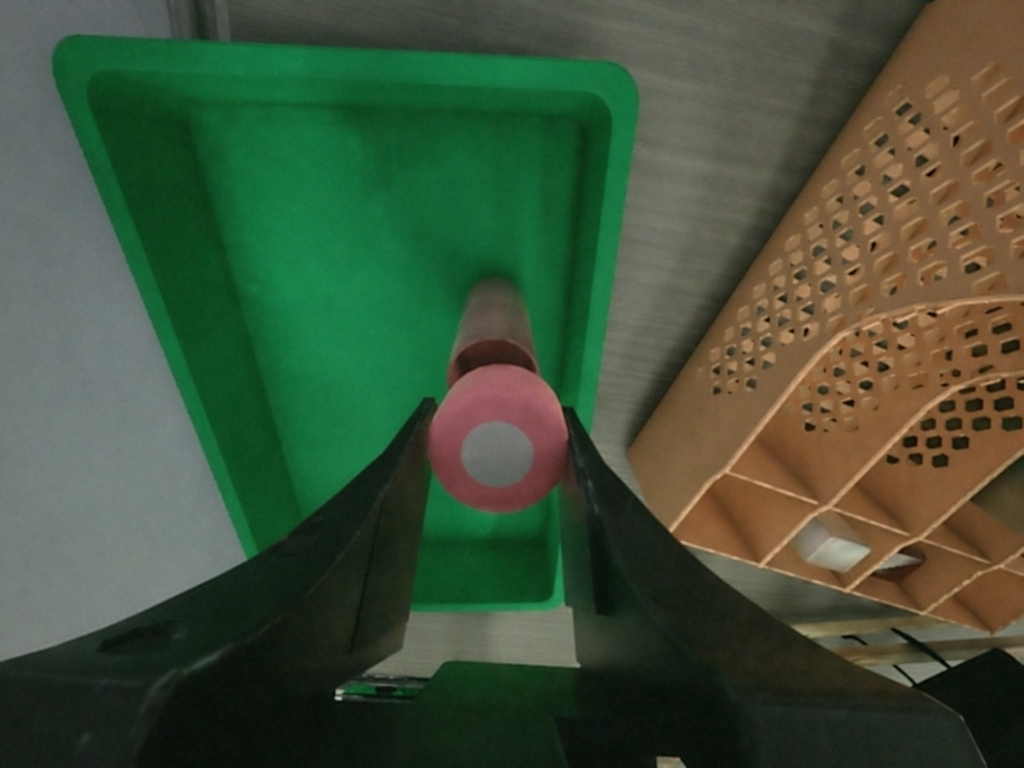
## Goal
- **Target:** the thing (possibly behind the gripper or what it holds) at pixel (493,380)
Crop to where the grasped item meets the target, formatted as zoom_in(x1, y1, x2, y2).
zoom_in(400, 250, 650, 500)
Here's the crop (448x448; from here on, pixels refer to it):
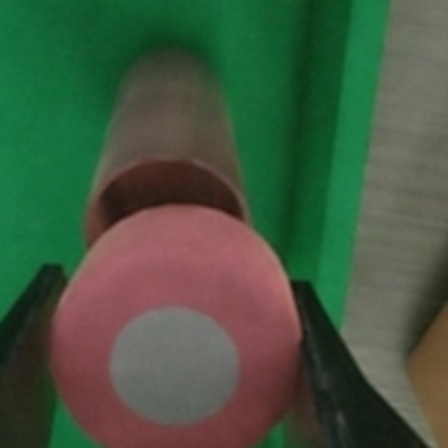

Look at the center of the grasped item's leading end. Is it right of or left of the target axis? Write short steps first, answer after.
Leading end at [181, 311], target at [168, 233]
Gap along the axis ≈ 34.6 mm
Pushed straight on, it lands at [181, 233]
Its miss has a component of 13.1 px right
Scale that way ≈ 4.08 px/mm
Offset = 13.1 / 4.08 = 3.2 mm
So: right

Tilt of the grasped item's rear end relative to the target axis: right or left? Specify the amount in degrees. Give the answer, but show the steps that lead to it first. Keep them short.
Leading end at [181, 311]
20 mm back along its center line: [176, 354]
If it were straight, that would be at [182, 373]
The difference has a component of 6.6 px left
At about 5.69 px/mm, that's 6.6 / 5.69 = 1.2 mm
Its rear end leans asin(1.2 / 20) = 3° that way, so its leading end points right
So: left, 3 degrees

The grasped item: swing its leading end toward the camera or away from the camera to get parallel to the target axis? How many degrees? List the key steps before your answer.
If it were straight, the grasped item would be seen about 33° from end-on
It's seen about 22° from end-on
Its rear end leans 33 - 22 = 11° toward the camera, so its leading end points away from the camera
So: toward, 11 degrees
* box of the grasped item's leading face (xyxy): [72, 205, 291, 409]
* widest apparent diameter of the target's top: 170 px
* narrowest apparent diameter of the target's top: 151 px
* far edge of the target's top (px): [167, 305]
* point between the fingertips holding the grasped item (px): [182, 267]
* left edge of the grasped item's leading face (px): [72, 308]
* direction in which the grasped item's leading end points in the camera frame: [0.02, -0.28, 0.96]
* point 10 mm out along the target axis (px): [167, 253]
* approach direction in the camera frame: [-0.03, -0.46, 0.89]
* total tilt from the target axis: 12 degrees
